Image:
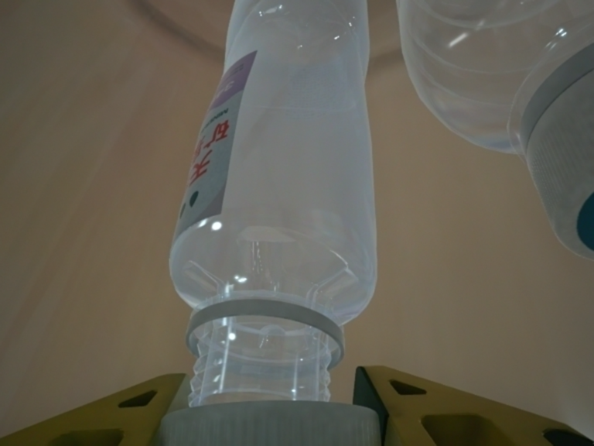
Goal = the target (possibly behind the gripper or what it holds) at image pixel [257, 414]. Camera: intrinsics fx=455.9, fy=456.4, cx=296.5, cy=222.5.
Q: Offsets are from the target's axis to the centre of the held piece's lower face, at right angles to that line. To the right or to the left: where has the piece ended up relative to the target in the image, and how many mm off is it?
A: To the right, 2 mm
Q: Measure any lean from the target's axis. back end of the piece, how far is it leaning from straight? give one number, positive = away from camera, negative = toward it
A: +7.1°
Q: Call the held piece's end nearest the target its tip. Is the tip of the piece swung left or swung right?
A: It's swung left.
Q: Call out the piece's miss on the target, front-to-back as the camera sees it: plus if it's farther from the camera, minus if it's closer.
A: -17 mm
